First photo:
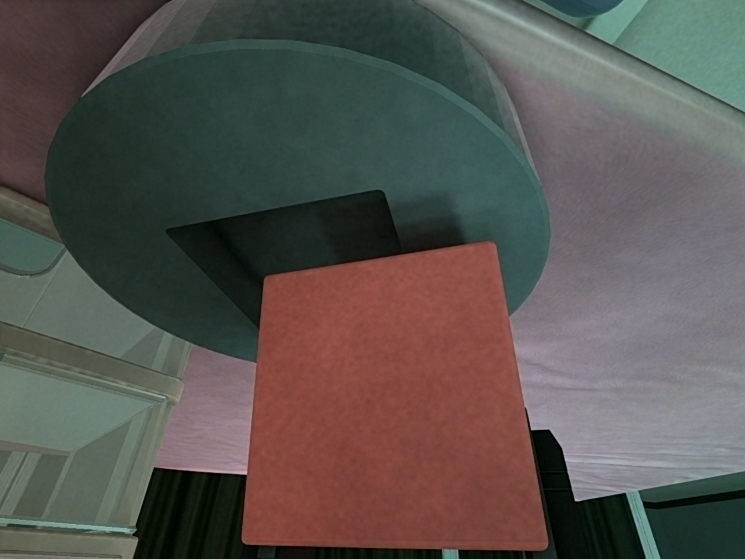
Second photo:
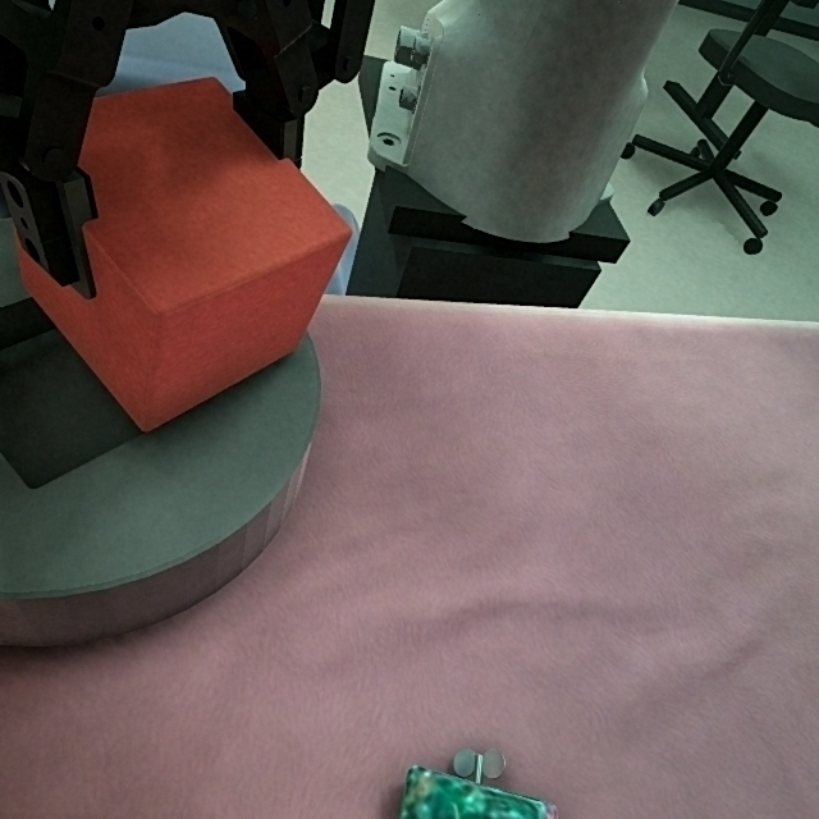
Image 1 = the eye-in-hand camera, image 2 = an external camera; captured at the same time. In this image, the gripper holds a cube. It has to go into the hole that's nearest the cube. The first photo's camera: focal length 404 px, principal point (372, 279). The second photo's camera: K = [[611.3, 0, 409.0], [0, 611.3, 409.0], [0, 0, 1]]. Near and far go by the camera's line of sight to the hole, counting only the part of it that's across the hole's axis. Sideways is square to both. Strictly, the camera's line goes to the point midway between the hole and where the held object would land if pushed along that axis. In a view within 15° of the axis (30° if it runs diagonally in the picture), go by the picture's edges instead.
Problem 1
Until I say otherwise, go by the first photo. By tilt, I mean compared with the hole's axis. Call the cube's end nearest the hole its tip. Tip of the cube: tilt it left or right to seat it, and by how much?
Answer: Right by 4°
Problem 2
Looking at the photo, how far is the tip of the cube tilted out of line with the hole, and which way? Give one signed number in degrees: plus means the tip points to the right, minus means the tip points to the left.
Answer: -4°
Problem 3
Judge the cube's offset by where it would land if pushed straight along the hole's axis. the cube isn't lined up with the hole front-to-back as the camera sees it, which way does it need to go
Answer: back, away from the camera
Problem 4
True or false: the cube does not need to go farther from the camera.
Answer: False
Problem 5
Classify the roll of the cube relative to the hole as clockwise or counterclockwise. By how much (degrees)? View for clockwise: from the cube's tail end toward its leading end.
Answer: 1 degree counterclockwise
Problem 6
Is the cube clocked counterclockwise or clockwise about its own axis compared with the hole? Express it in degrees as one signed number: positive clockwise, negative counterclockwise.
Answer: -1
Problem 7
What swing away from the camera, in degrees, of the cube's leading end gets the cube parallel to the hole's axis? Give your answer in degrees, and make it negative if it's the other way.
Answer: 12
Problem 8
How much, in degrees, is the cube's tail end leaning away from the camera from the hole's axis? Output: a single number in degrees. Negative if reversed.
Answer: 12
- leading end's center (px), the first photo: (397, 299)
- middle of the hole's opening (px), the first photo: (310, 281)
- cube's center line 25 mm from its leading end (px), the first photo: (401, 369)
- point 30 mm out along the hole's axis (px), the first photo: (301, 352)
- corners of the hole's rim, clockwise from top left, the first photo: (161, 229), (383, 188), (423, 319), (266, 337)
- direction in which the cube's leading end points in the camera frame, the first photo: [-0.03, -0.91, 0.41]
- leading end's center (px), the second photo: (169, 319)
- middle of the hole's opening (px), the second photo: (81, 363)
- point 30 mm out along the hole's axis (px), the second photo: (68, 301)
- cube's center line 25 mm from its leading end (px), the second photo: (176, 277)
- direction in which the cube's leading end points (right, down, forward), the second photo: [-0.40, 0.45, 0.80]
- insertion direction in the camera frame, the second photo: [-0.26, 0.60, 0.76]
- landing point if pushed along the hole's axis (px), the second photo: (170, 337)
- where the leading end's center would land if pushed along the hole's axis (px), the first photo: (396, 278)
